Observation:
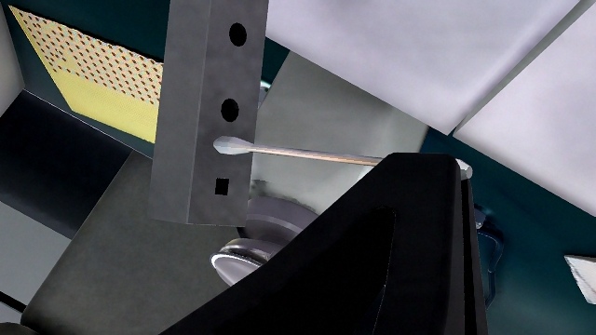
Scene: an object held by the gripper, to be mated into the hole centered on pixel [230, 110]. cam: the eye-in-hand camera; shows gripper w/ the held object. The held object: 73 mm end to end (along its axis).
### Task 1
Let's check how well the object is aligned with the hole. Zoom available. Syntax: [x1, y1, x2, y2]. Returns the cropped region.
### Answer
[130, 60, 290, 220]
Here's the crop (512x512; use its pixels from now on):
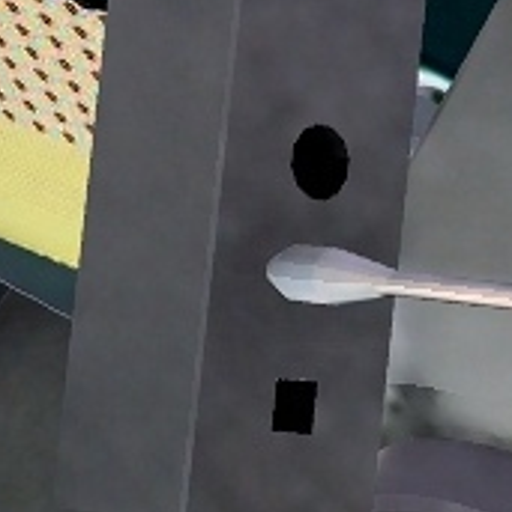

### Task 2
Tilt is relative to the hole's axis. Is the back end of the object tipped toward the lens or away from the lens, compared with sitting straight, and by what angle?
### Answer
Toward the lens, 2°

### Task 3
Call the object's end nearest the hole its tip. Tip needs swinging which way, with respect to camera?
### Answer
Toward the camera.

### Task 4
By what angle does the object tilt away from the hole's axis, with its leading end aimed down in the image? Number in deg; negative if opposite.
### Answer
-3

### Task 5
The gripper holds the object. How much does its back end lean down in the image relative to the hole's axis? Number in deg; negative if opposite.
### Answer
3

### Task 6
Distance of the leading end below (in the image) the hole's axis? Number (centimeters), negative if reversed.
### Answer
0.87

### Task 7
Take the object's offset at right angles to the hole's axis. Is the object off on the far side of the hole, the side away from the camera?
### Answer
No

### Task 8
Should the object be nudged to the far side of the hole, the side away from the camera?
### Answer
Yes
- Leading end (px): [277, 270]
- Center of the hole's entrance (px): [320, 162]
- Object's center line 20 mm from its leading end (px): [449, 289]
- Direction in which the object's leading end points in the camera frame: [-0.71, -0.09, 0.70]
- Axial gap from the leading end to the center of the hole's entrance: 0.17 cm
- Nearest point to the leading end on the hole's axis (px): [334, 162]
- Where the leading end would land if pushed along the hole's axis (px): [263, 269]
